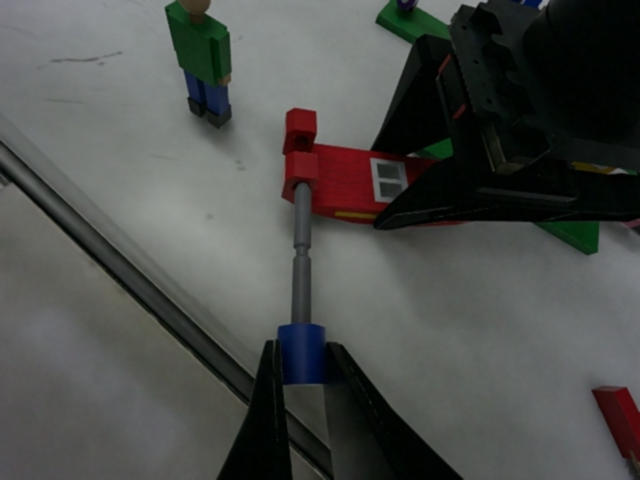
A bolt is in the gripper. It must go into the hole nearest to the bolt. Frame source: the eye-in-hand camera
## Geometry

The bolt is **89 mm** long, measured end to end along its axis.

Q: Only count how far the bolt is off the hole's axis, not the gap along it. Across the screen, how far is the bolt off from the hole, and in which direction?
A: 0.8 mm to the right
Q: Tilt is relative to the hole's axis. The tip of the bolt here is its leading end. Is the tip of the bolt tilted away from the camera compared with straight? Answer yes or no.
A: yes
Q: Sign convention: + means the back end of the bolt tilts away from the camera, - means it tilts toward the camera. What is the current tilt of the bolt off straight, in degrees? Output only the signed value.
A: -7
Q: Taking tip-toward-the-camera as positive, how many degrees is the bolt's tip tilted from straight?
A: -7 degrees
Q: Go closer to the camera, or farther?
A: Farther.
